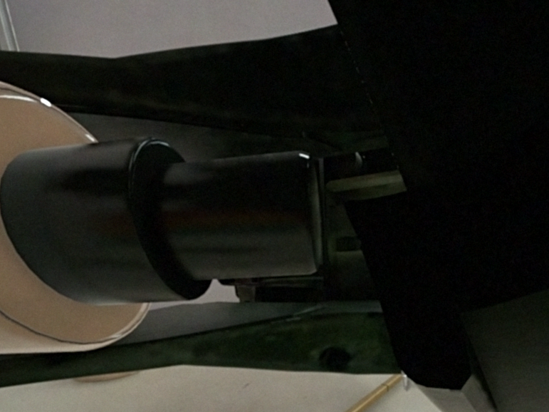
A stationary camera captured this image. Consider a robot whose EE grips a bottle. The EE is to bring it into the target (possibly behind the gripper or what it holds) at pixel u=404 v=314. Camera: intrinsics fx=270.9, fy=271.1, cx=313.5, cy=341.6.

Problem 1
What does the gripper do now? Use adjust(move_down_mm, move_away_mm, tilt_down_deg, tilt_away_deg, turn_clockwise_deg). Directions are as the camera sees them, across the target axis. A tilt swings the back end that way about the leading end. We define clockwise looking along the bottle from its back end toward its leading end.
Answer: adjust(14.9, 0.2, 1, 9, 0)
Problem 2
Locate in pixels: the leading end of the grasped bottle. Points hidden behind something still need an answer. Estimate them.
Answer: (317, 216)
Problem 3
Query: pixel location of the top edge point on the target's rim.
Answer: (405, 238)
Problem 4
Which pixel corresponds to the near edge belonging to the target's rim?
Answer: (410, 331)
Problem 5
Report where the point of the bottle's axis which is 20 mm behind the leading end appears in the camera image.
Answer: (188, 226)
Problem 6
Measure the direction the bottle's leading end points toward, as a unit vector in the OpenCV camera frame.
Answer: [0.99, -0.03, -0.10]
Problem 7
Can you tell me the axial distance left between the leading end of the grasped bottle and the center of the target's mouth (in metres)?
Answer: 0.012 m
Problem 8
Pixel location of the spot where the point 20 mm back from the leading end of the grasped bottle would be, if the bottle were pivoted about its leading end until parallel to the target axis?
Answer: (200, 231)
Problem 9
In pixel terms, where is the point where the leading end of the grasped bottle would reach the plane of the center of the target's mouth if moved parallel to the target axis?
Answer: (406, 205)
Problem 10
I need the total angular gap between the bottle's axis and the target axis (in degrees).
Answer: 9 degrees
